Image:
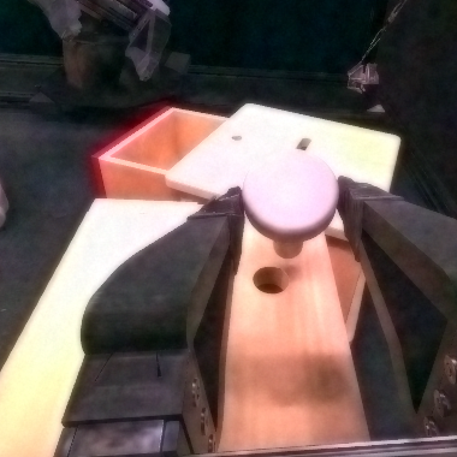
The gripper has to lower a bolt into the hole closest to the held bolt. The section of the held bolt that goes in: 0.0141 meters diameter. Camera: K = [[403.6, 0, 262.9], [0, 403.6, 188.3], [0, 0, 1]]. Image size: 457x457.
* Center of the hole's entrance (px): (271, 279)
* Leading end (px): (287, 245)
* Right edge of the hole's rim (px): (289, 282)
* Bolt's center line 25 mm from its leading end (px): (288, 223)
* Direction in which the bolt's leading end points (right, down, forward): [0.04, 0.48, 0.88]
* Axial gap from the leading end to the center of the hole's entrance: 10.7 mm
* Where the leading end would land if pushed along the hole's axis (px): (285, 261)

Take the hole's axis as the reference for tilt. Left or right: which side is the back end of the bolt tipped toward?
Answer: Left

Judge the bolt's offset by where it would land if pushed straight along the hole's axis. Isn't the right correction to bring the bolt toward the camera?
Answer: Yes

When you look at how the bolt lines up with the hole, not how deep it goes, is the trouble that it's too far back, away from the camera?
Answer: Yes

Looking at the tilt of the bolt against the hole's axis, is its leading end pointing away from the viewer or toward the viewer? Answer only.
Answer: Away

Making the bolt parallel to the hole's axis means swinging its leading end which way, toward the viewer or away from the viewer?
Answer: Toward
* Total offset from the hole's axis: 13.9 mm
